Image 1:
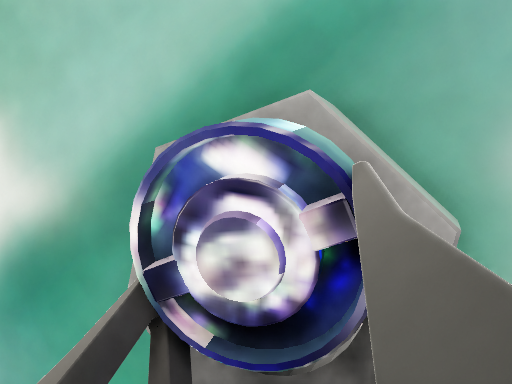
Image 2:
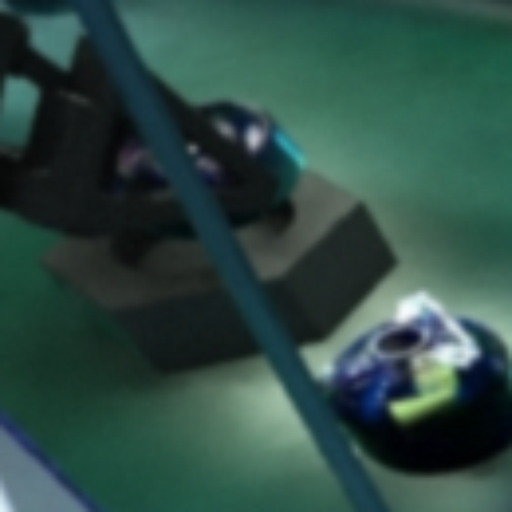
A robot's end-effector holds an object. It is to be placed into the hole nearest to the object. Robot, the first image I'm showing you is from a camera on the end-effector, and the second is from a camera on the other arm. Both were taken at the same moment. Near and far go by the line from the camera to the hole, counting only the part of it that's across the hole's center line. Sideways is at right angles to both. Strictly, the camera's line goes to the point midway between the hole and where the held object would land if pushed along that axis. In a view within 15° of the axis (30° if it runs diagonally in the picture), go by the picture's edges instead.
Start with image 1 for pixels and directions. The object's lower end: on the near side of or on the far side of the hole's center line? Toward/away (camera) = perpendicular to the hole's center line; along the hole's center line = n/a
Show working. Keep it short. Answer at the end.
Image 1: leading end at (264, 232), hole at (265, 272)
Image 2: leading end at (225, 188), hole at (205, 228)
Let g be the gap along the axis, d the offset away from image 1's camera, and s the offset downward in image 1
s ≈ -11.3 mm
In image 1 it looks -5.2 mm out along the axis: 0.42 g + 0.9 d + 0.08 s = -5.2
In image 2 it looks 11.6 mm out along the axis: 0.91 g + 0.39 d - 0.16 s = 11.6
Solving: g = 16.0 mm, d = -12.2 mm
=> near side
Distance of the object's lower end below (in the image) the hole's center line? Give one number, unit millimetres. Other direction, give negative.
-11.3
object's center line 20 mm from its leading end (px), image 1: (240, 256)
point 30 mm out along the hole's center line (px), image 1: (223, 295)
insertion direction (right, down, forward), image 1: [0.39, -0.03, 0.92]
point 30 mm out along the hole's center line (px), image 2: (158, 162)
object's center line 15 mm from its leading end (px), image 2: (196, 158)
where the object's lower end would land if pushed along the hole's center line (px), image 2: (249, 222)
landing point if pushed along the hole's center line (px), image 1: (283, 226)
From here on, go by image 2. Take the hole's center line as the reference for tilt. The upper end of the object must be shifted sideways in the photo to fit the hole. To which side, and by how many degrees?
Right, 11°
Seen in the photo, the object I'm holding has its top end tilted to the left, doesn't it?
Yes
